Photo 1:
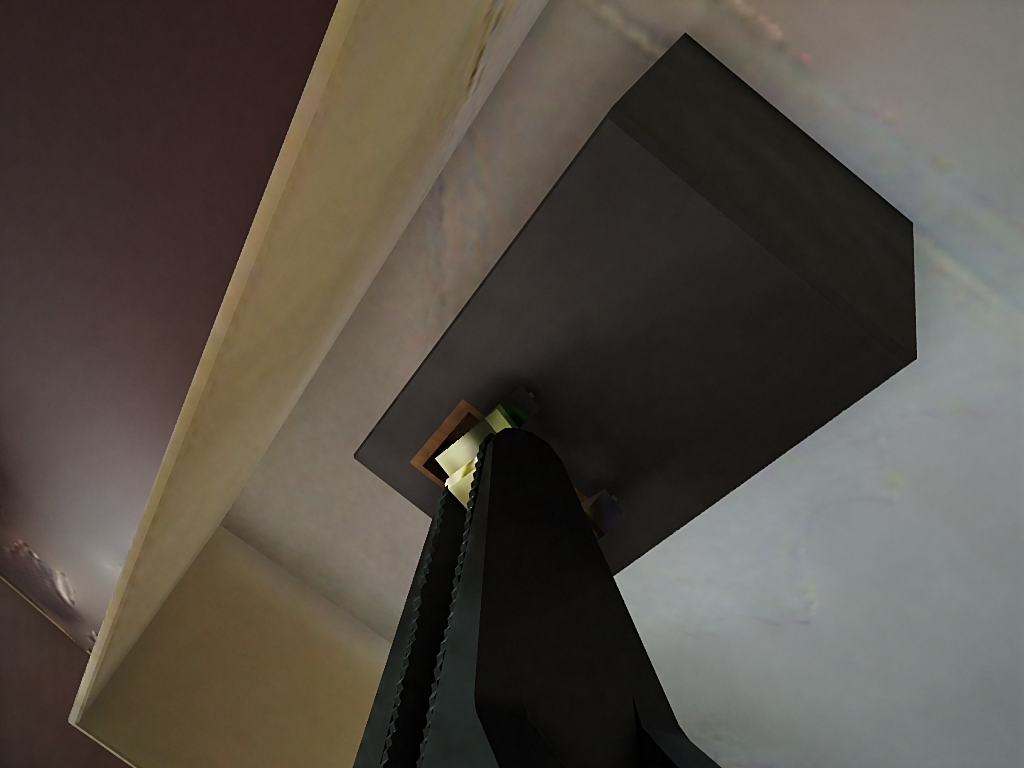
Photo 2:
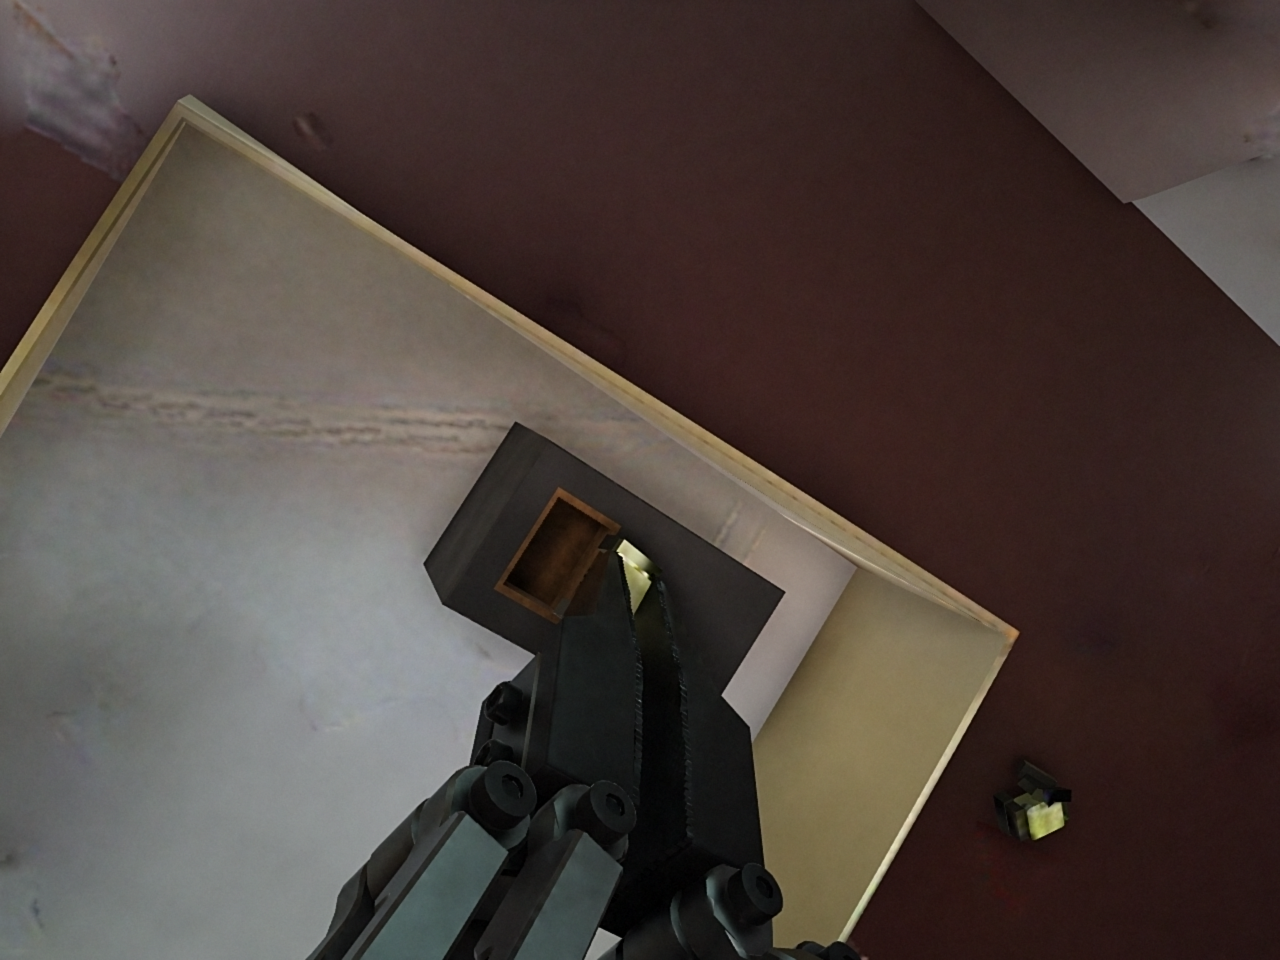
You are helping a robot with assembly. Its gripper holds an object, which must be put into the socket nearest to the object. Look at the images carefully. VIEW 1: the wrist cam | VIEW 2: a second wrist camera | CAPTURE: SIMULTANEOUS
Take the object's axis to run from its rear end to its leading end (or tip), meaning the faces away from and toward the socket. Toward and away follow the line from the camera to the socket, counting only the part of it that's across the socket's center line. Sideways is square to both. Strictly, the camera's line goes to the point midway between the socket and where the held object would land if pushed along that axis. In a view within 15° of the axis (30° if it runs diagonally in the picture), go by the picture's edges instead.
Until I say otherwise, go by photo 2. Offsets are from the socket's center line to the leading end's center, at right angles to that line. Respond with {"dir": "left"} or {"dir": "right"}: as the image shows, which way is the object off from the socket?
{"dir": "right"}
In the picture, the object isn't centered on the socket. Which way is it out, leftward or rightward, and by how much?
Rightward, 7 mm
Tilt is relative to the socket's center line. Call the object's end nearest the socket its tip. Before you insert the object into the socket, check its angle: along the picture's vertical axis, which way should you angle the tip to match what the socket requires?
Up
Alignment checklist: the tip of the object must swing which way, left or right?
right
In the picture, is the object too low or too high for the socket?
It's too low in the picture.
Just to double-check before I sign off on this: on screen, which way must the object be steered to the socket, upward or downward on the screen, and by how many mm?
Upward, 6 mm
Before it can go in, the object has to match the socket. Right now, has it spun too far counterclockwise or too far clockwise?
clockwise
